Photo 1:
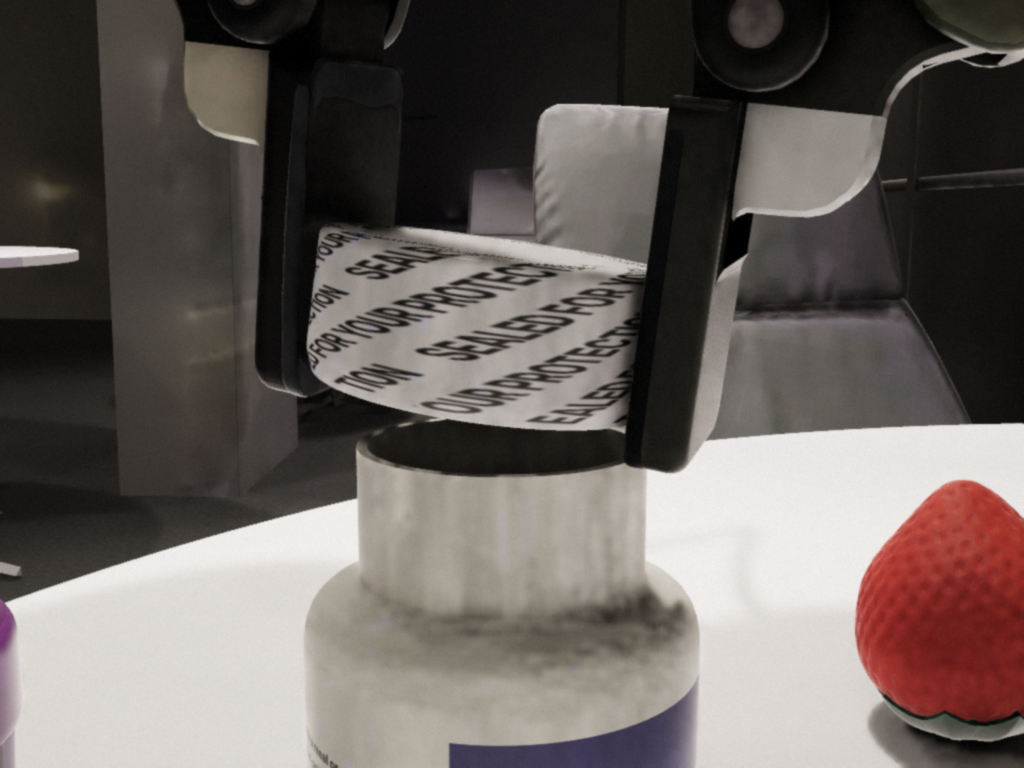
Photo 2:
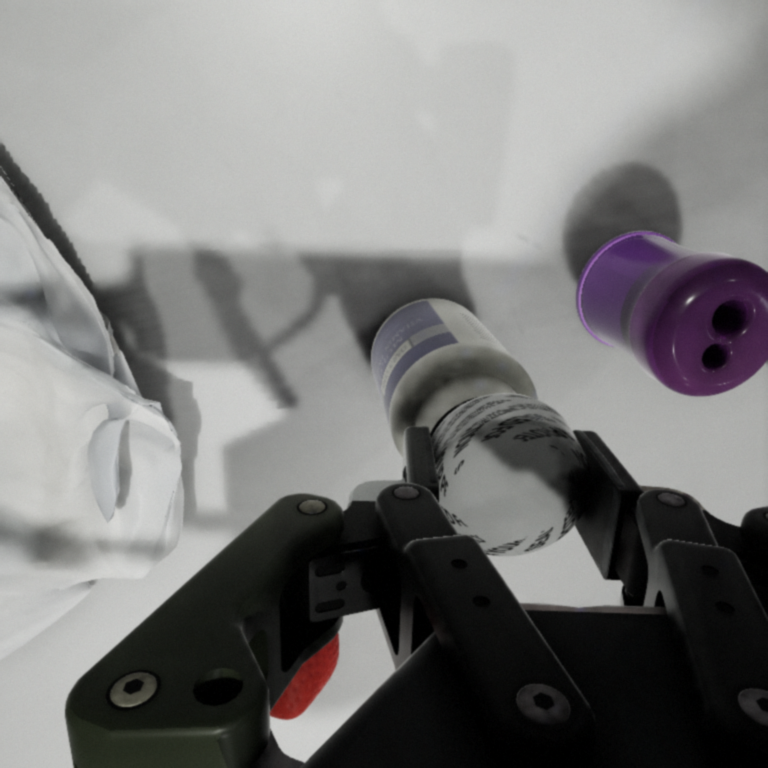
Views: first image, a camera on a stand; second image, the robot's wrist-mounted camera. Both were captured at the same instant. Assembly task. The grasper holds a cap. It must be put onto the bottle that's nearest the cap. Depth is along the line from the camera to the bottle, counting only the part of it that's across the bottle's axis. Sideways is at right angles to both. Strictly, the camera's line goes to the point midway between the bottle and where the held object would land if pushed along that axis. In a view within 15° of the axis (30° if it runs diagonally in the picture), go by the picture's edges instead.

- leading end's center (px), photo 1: [479, 388]
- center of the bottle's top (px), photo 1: [502, 442]
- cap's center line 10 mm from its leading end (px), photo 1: [491, 301]
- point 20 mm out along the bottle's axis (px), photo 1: [502, 268]
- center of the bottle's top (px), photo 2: [484, 451]
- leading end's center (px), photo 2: [499, 458]
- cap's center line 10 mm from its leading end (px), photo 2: [505, 478]
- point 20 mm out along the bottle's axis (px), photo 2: [506, 489]
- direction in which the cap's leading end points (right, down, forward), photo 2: [0.01, -0.40, 0.92]
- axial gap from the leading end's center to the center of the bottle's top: 6.5 mm
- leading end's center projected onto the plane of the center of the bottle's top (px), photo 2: [492, 446]
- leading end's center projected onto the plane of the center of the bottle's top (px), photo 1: [480, 443]
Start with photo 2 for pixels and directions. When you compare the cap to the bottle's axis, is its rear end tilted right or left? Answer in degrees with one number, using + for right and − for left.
-7
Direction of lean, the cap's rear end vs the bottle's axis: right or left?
left
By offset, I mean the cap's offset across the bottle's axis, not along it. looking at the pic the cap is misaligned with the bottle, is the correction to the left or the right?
to the left
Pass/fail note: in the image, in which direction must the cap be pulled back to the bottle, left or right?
Left
